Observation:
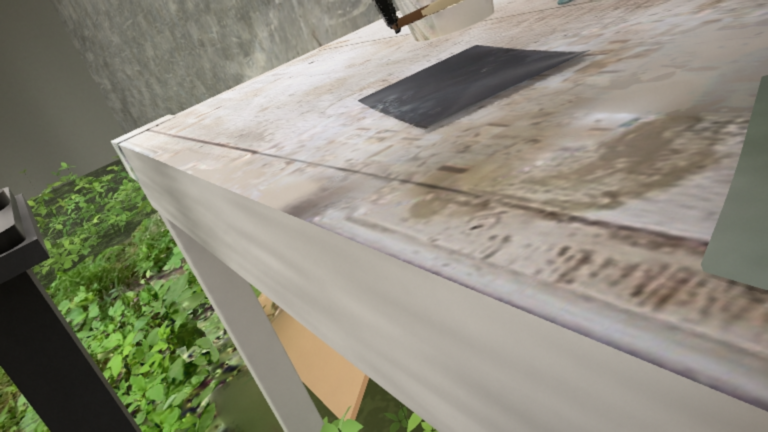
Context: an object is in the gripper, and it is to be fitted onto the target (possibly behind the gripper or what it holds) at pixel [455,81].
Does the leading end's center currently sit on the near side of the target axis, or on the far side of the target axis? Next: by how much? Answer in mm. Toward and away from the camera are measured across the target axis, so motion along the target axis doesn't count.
Unclear from this view: probably between 7 mm to the near side and 3 mm to the far side. I'd look again from closer, or from another side.
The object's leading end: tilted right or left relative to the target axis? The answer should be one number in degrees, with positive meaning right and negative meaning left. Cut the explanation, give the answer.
+2
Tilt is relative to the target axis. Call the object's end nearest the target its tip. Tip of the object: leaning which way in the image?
Right
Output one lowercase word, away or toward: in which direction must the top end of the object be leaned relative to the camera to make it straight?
toward
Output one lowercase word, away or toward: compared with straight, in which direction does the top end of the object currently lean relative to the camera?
away
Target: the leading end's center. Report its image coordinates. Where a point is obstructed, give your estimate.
(433, 13)
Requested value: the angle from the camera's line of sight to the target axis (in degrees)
78°
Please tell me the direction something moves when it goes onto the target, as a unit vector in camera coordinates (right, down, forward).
[0.35, 0.86, 0.37]
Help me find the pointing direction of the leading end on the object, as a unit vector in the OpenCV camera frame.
[0.38, 0.89, 0.26]
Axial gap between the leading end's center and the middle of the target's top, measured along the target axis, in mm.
34 mm
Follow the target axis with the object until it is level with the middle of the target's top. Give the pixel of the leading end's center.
(456, 81)
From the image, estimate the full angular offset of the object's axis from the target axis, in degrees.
7°
